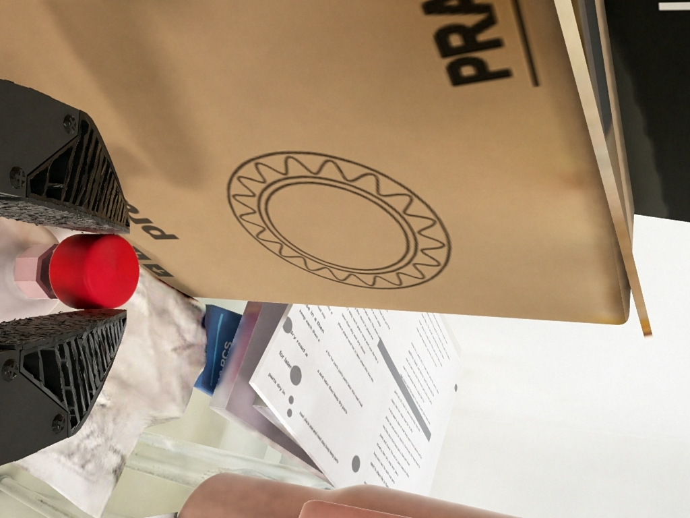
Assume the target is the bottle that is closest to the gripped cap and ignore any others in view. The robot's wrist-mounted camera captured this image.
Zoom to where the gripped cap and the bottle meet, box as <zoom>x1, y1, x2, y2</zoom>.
<zoom>30, 220, 150, 340</zoom>
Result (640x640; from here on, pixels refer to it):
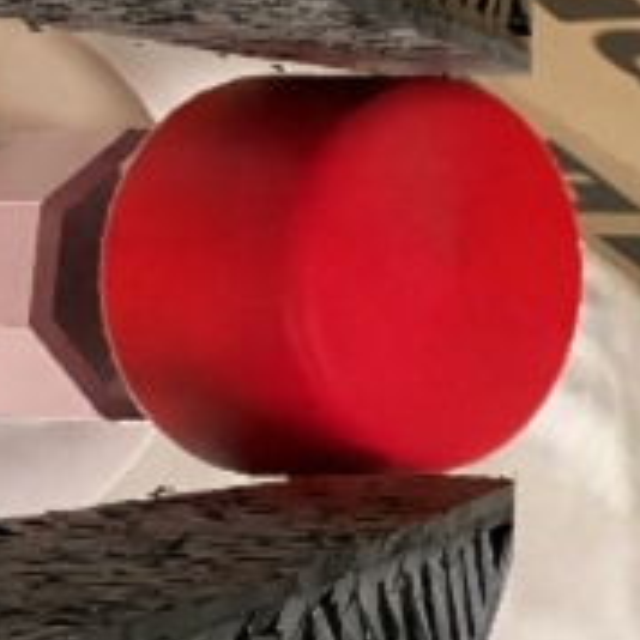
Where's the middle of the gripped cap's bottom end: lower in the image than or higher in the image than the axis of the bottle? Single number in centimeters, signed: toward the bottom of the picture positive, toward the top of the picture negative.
0.00
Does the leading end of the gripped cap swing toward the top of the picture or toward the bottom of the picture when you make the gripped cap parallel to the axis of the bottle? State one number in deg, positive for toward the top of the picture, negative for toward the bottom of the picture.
1
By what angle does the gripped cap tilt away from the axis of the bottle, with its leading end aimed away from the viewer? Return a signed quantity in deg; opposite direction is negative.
-9
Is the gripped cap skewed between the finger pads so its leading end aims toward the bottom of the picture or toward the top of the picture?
down
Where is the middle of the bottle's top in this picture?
(174, 275)
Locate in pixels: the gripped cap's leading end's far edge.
(403, 276)
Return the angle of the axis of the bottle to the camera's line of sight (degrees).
34
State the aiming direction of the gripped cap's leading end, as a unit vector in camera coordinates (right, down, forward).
[-0.93, 0.01, 0.37]
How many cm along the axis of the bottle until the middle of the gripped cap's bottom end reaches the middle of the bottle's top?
0.73 cm
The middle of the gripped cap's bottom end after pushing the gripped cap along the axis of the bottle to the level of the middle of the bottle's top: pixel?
(178, 275)
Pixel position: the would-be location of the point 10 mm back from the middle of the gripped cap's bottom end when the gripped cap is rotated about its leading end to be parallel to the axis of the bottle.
(361, 276)
